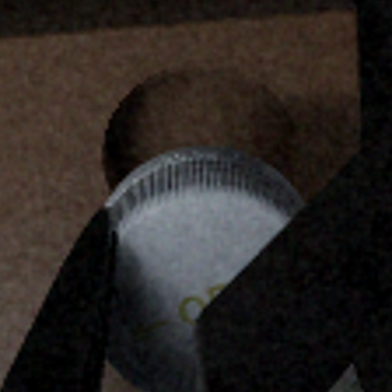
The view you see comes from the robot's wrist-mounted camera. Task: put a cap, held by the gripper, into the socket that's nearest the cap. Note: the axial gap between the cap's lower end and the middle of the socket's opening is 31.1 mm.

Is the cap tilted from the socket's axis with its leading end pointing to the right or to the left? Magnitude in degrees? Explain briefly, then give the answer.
Leading end at [204, 249]
10 mm back along its center line: [206, 282]
If it were straight, that would be at [206, 287]
The difference has a component of 0.7 px to the right
At about 7.87 px/mm, that's 0.7 / 7.87 = 0.1 mm
Its rear end leans asin(0.1 / 10) = 1° that way, so its leading end points to the left
Final answer: 1 degree left

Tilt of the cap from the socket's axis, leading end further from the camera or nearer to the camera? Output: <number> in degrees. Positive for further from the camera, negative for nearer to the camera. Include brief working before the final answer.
If it were straight, the cap would be seen about 28° from end-on
It's seen about 24° from end-on
Its rear end leans 28 - 24 = 4° nearer to the camera, so its leading end points further from the camera
Final answer: 4
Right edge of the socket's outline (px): [298, 150]
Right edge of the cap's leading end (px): [313, 241]
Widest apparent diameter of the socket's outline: 197 px
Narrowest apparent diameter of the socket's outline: 181 px
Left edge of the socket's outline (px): [102, 162]
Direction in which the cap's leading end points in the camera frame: [-0.08, -0.18, 0.98]
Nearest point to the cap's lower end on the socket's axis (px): [206, 248]
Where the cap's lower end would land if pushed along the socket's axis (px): [199, 157]
